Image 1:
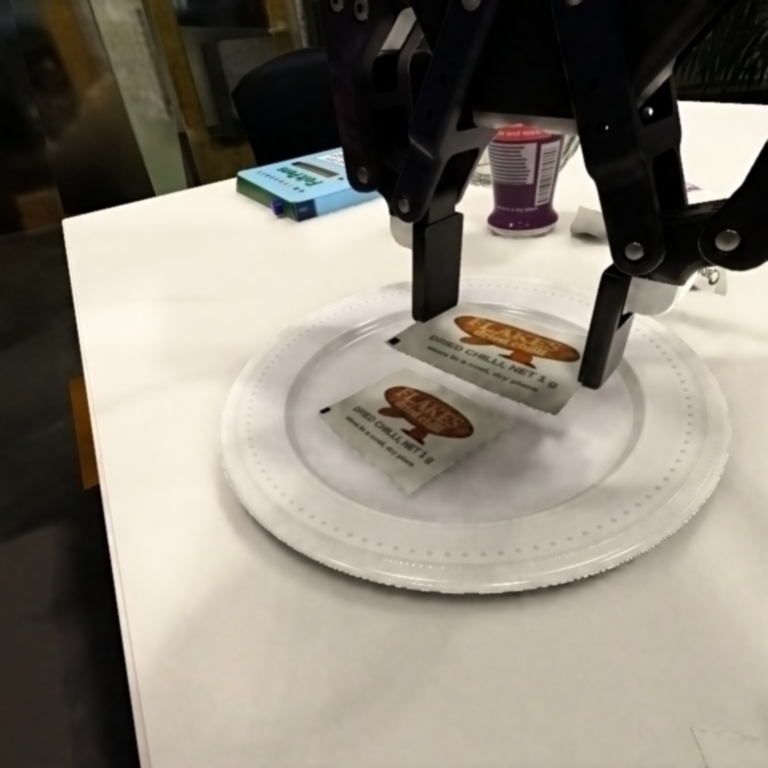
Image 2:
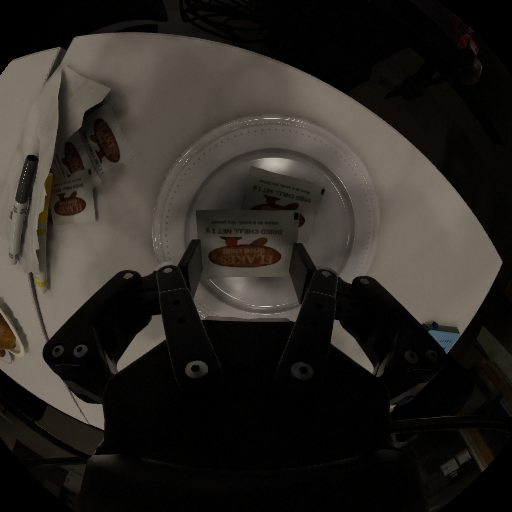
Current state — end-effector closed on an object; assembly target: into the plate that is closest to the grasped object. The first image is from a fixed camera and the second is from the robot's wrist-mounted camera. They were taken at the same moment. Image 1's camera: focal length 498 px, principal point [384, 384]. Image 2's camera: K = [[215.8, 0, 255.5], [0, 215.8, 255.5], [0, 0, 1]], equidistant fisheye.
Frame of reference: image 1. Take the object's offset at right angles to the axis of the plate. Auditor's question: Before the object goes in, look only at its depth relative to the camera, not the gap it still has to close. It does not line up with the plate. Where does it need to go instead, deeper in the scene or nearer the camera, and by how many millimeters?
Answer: Deeper in the scene, 18.4 mm

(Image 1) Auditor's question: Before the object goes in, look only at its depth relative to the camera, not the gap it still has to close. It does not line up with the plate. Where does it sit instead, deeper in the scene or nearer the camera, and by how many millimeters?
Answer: Nearer the camera, 18.4 mm

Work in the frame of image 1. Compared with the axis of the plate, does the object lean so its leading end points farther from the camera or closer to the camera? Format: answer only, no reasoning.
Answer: Closer

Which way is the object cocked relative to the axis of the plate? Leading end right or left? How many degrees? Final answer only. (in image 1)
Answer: Left, 4.7 degrees

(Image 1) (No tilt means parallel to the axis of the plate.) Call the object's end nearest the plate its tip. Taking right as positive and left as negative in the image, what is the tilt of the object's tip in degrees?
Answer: -4.7°

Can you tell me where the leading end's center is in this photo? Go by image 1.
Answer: [498, 350]

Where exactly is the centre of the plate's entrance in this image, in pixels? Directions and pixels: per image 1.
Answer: [454, 372]

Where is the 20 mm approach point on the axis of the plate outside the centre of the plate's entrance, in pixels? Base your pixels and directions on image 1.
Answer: [452, 329]

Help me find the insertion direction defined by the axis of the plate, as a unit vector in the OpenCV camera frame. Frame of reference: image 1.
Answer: [0.11, 0.80, 0.59]

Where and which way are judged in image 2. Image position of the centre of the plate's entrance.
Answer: [276, 243]

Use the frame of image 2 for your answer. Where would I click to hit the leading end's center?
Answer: [247, 245]

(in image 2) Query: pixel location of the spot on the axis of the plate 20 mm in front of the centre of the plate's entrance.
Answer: [281, 253]

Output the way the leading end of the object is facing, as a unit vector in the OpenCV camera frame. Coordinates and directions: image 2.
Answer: [-0.04, -0.46, 0.89]

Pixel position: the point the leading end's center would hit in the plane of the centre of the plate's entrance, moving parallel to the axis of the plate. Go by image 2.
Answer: [245, 234]

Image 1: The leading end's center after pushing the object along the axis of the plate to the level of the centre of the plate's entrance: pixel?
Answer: [497, 400]

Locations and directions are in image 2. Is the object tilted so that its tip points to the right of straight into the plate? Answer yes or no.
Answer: yes

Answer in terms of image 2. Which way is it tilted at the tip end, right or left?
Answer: right
